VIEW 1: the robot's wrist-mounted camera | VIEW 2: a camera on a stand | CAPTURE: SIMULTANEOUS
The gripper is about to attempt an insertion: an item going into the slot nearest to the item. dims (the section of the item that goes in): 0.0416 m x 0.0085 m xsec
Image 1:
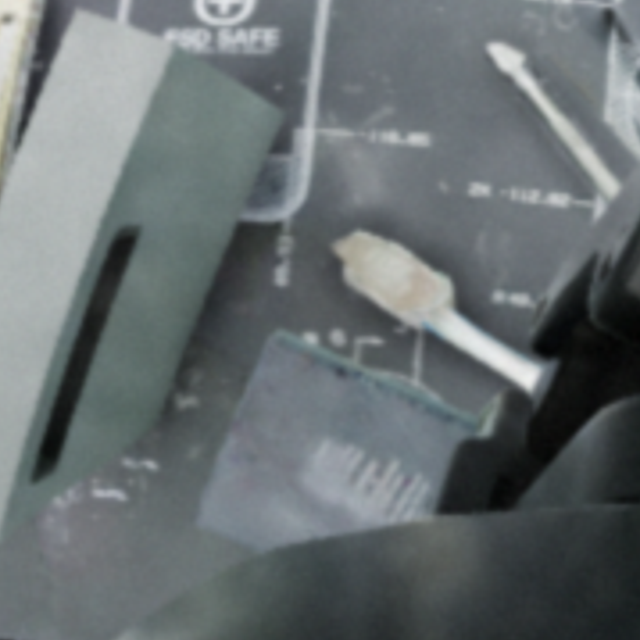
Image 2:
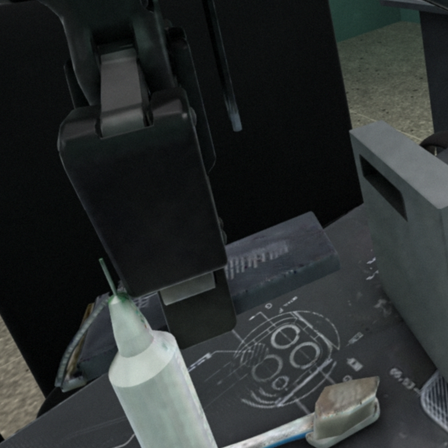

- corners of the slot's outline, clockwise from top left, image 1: (113, 237), (138, 235), (57, 462), (30, 479)
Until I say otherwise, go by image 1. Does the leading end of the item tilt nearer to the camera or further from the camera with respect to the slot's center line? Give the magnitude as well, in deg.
1° nearer
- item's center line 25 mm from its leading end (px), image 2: (270, 259)
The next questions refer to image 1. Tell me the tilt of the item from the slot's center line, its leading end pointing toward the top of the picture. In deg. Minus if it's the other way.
0
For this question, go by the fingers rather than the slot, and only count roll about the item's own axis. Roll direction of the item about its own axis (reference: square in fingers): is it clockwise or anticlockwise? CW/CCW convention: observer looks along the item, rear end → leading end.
anticlockwise
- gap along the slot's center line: 27 mm
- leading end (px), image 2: (326, 236)
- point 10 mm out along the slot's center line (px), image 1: (130, 379)
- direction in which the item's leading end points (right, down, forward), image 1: [-0.91, -0.41, -0.12]
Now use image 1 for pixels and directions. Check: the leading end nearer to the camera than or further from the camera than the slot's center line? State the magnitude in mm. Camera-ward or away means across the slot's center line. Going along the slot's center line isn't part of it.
19 mm further
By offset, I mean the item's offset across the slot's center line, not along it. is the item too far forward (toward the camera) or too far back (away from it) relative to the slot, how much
too far back, 19 mm
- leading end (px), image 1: (229, 427)
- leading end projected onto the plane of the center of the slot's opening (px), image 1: (107, 371)
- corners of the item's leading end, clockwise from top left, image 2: (312, 208), (339, 251), (344, 268), (316, 223)
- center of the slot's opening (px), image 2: (380, 183)
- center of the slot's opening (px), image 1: (81, 357)
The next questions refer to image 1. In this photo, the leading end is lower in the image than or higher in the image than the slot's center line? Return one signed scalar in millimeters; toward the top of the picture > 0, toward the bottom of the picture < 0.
0
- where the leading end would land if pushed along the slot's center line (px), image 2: (382, 213)
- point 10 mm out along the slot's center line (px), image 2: (359, 191)
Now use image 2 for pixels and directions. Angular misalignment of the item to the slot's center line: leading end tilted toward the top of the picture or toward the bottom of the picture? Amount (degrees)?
0°
